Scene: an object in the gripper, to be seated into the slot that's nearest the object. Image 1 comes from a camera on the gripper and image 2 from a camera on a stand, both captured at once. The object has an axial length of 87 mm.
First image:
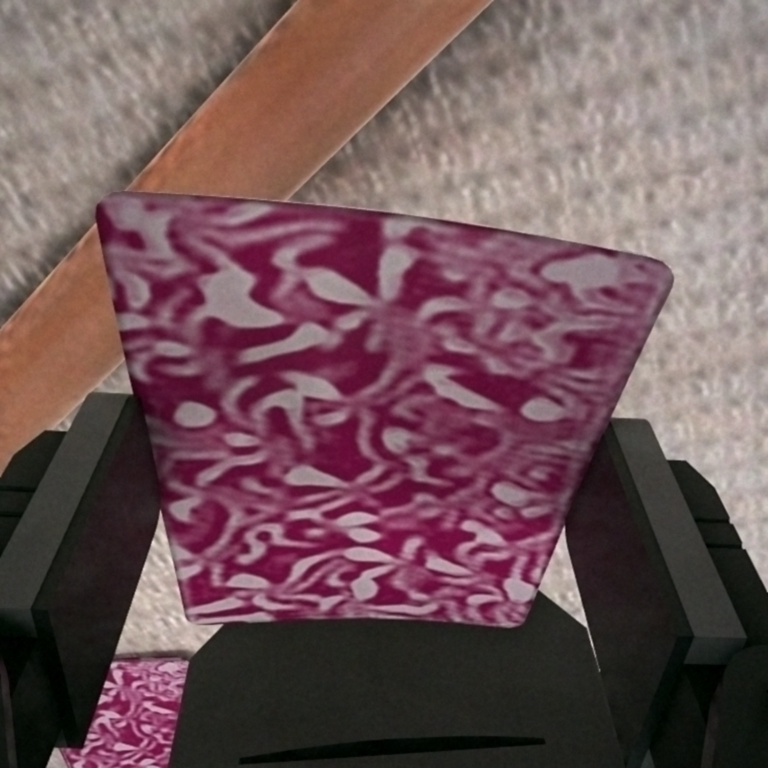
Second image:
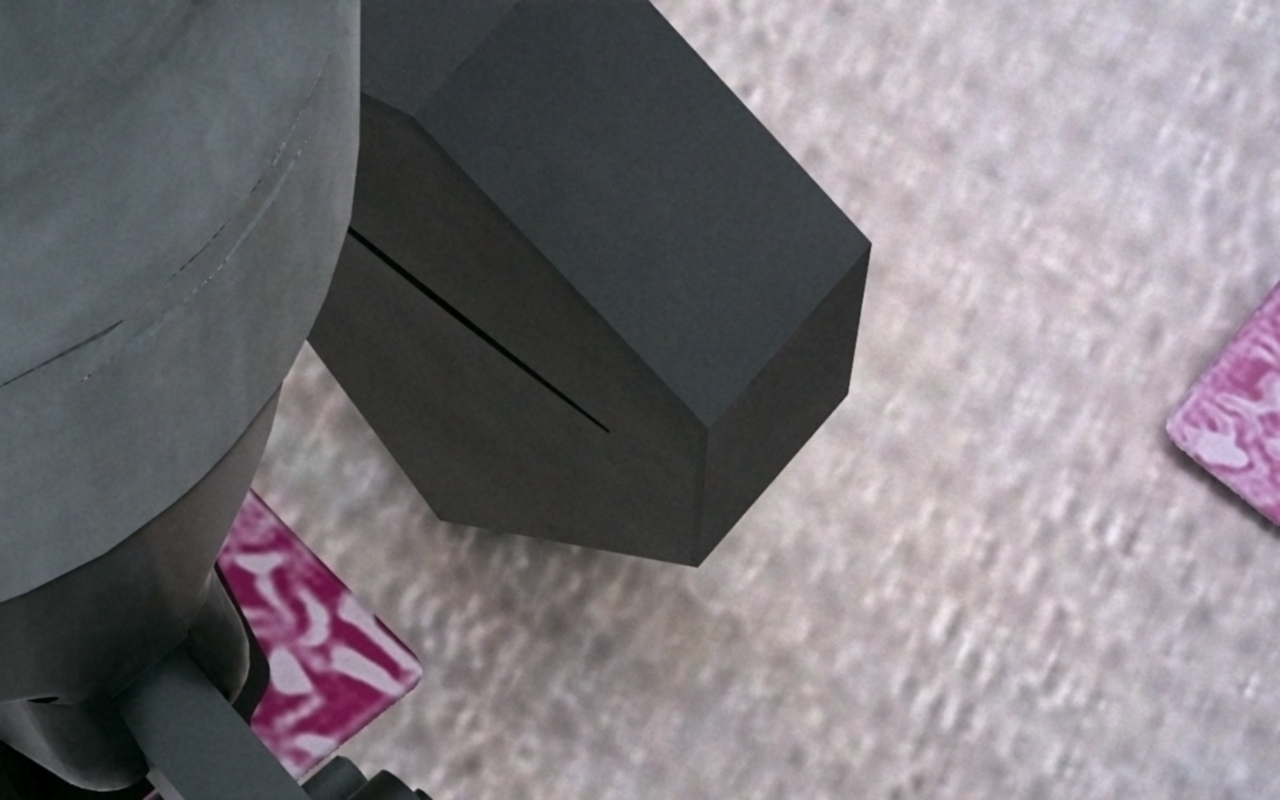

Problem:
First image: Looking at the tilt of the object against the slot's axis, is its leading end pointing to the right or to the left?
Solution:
Left

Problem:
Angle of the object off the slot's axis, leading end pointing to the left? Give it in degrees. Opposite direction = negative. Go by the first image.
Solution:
5

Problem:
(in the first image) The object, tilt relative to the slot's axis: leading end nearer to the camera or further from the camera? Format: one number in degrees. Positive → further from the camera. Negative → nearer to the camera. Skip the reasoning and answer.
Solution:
15

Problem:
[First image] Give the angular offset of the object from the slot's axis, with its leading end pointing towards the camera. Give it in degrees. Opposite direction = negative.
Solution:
-15

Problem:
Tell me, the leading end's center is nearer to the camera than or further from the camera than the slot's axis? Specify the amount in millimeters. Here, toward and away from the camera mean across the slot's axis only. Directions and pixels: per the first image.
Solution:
3 mm further

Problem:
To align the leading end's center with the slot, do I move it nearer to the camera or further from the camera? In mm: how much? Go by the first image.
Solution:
3 mm nearer
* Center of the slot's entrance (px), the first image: (391, 746)
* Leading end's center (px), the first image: (358, 623)
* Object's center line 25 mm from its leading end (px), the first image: (362, 547)
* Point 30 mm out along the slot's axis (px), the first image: (377, 642)
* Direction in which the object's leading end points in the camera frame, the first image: [-0.05, 0.68, 0.73]
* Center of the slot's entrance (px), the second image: (422, 287)
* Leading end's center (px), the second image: (271, 501)
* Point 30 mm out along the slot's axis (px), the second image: (258, 466)
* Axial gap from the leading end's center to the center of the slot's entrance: 32 mm
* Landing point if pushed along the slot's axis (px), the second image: (442, 312)
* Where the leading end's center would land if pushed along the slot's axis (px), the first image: (374, 732)

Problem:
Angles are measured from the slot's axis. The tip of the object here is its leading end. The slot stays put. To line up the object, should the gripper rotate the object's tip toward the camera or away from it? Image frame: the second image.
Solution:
Rotate the tip 12° toward the camera.
